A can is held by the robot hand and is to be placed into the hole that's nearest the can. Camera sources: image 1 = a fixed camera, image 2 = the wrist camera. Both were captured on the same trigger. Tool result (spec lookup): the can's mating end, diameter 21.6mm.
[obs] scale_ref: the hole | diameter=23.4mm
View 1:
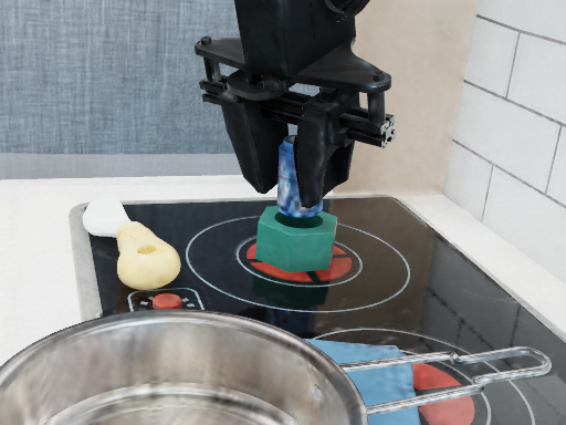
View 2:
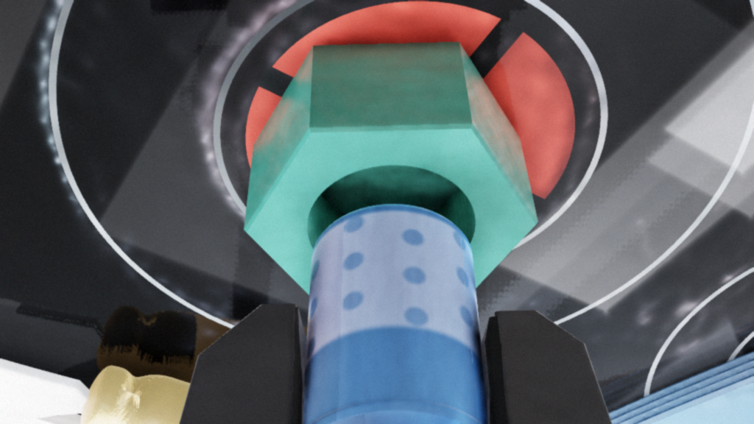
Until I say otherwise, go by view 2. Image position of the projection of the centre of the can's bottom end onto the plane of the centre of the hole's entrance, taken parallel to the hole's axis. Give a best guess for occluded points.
(390, 229)
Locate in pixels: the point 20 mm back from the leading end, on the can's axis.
(394, 382)
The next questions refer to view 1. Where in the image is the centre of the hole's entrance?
(298, 218)
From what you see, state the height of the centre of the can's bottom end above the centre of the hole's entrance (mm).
5.0 mm
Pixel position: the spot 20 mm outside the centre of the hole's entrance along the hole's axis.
(302, 179)
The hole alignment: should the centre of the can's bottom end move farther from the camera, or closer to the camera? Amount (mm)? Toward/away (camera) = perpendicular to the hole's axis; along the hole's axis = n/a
0.0 mm
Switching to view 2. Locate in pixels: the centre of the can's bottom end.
(391, 255)
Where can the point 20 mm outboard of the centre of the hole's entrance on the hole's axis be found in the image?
(397, 343)
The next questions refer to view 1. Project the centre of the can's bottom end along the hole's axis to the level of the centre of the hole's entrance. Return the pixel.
(298, 218)
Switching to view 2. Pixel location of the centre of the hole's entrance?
(391, 228)
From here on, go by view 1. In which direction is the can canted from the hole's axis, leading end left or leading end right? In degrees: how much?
right, 3°
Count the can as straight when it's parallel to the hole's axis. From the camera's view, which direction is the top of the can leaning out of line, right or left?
Left
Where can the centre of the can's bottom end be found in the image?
(299, 209)
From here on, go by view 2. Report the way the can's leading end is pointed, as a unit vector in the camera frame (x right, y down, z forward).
[0.00, -0.73, 0.68]
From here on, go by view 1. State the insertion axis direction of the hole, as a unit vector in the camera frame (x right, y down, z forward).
[-0.09, 0.93, 0.36]
